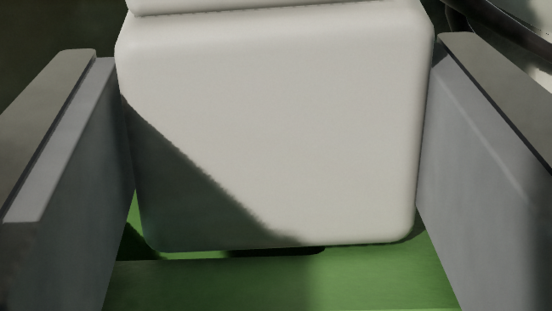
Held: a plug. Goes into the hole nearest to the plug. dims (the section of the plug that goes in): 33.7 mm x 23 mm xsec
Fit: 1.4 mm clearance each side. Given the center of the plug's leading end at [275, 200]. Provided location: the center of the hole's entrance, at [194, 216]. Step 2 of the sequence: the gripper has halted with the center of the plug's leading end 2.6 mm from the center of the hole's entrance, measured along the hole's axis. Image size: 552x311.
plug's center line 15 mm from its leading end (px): [270, 101]
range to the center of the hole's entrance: 10.3 cm
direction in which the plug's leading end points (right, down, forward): [0.08, 0.83, 0.56]
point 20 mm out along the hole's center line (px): [178, 77]
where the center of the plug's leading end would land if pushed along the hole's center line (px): [277, 218]
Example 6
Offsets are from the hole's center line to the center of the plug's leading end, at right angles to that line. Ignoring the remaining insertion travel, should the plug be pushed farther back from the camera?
Yes.
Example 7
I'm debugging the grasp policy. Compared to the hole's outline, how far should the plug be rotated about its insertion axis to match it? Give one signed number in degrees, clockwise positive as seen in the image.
4°
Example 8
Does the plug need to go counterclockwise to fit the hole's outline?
No
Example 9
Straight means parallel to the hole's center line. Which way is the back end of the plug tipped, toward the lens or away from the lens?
Toward the lens
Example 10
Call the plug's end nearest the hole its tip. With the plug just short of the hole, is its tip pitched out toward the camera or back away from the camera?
Back away from the camera
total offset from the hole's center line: 11.8 mm
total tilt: 13 degrees
